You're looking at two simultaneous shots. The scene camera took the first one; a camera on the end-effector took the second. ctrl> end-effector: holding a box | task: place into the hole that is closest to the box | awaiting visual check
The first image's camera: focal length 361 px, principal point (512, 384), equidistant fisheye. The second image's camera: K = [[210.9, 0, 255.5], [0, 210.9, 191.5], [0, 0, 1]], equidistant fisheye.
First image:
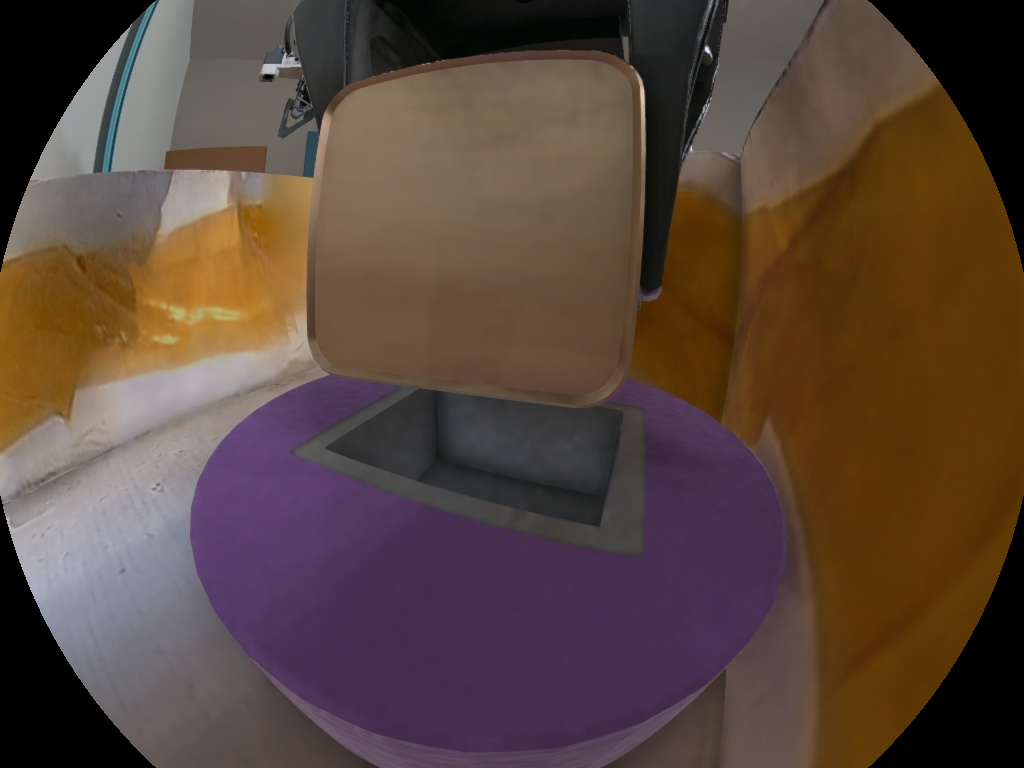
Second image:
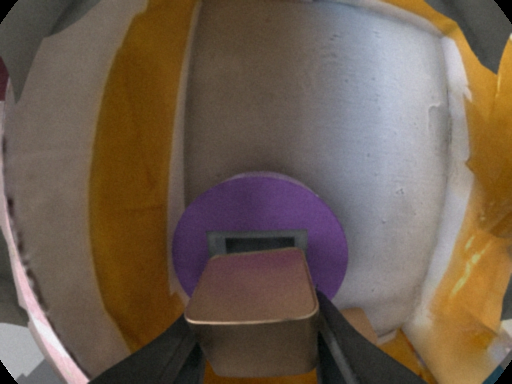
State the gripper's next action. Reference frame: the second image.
Tilt the box's back end 3.7 degrees closer to the camera, pivoting on its leading end. Roll it 5.6 degrees clockwise, as seen from its back end. Shift the box 2 mm left. Then slide it straight in.
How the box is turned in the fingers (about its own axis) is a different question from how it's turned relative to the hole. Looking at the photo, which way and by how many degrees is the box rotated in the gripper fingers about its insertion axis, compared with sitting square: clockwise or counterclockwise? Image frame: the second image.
counterclockwise, 7.7°
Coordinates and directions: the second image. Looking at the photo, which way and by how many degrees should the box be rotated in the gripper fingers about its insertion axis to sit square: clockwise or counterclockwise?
clockwise, 7.7°
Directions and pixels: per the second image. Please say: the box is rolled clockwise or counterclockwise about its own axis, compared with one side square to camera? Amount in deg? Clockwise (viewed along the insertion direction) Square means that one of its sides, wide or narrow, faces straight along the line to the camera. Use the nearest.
10.3 degrees counterclockwise
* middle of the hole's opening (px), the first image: (492, 429)
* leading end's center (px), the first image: (484, 364)
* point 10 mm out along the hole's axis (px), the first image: (494, 378)
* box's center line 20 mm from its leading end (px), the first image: (490, 251)
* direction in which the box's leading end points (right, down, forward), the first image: [-0.06, 0.96, 0.26]
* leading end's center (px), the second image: (260, 282)
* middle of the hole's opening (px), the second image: (257, 269)
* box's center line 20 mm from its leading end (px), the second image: (259, 308)
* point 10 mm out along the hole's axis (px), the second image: (256, 279)
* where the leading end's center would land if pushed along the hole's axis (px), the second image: (261, 270)
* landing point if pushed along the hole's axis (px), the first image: (482, 425)
